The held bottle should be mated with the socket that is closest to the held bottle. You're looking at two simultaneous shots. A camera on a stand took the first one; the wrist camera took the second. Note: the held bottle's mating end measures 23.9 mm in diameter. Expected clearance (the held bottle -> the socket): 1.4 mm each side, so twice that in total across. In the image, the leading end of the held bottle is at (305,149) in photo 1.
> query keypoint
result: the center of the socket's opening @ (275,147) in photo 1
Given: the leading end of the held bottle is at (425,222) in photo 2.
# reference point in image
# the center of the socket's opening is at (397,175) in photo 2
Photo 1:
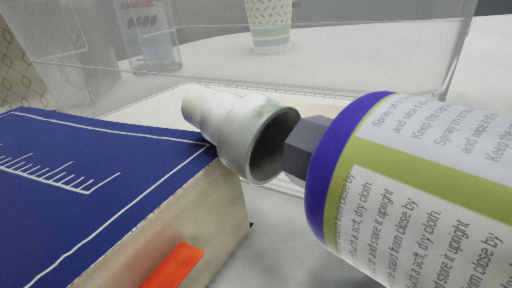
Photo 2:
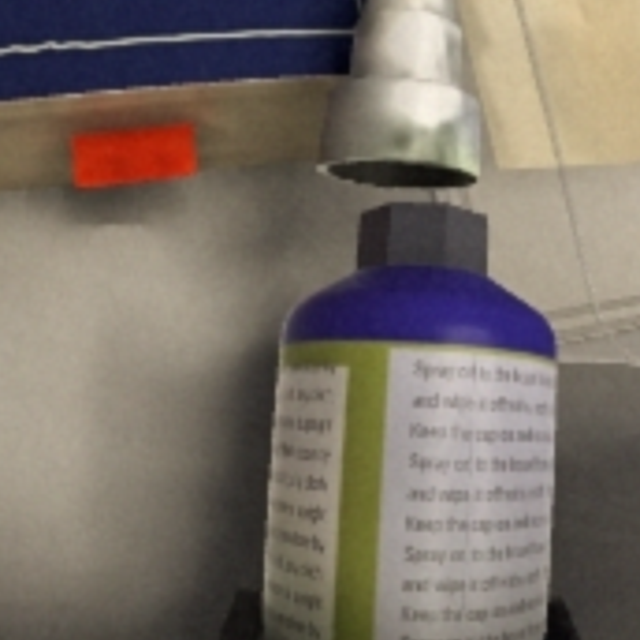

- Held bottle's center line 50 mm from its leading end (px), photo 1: (464,213)
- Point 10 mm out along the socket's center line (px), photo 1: (298,160)
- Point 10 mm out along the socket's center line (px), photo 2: (393,228)
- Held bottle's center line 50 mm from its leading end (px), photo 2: (411,488)
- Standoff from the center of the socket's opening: 0.82 cm
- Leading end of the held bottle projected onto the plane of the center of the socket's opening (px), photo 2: (428,180)
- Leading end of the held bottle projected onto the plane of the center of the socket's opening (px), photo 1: (287,139)
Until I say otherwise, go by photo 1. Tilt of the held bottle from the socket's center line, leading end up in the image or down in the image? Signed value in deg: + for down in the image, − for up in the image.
+4
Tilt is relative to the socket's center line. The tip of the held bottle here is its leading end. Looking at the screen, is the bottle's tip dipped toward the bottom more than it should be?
Yes
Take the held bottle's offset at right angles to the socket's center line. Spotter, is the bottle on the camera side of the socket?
No
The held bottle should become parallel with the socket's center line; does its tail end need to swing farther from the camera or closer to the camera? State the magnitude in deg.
Farther, 9°
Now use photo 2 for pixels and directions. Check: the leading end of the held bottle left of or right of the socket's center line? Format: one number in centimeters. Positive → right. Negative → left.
+0.60
